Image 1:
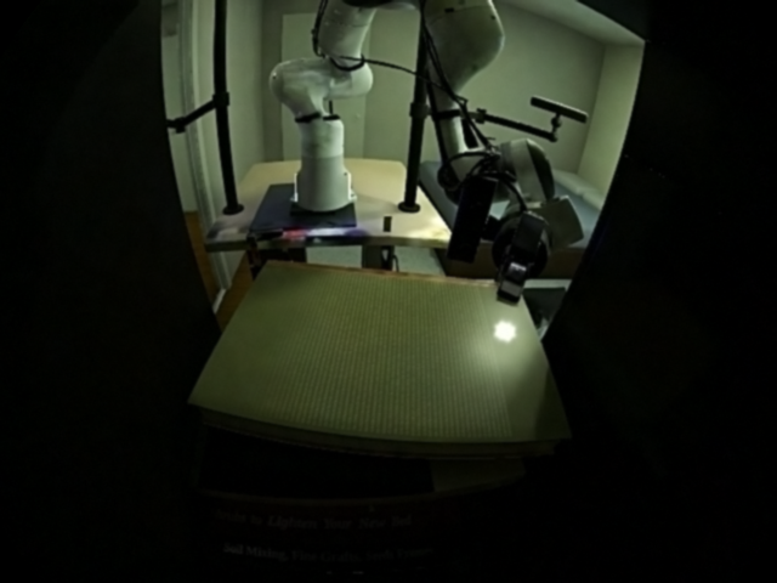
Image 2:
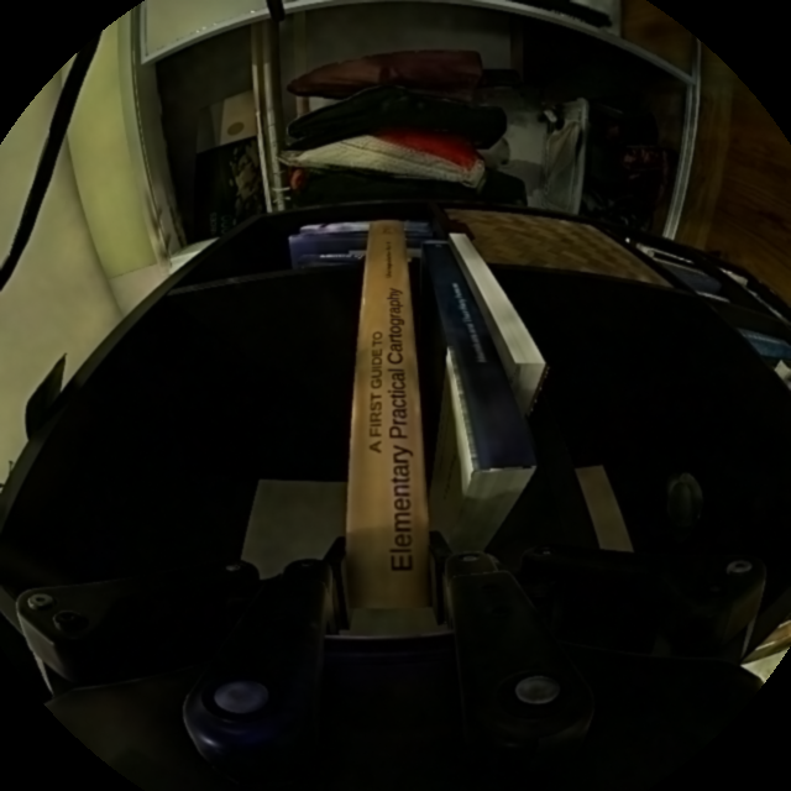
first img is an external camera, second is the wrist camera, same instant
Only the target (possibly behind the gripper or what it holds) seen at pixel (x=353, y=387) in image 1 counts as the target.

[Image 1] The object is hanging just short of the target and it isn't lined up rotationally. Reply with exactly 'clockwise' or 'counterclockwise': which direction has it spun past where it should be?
clockwise

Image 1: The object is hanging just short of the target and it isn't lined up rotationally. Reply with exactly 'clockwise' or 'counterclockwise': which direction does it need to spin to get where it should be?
counterclockwise

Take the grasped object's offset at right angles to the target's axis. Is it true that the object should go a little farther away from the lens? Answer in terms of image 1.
No

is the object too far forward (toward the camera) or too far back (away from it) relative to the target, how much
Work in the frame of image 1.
too far back, 19.1 mm

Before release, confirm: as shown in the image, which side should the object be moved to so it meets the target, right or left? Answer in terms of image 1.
Left

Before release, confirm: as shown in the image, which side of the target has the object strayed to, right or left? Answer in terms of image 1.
Right
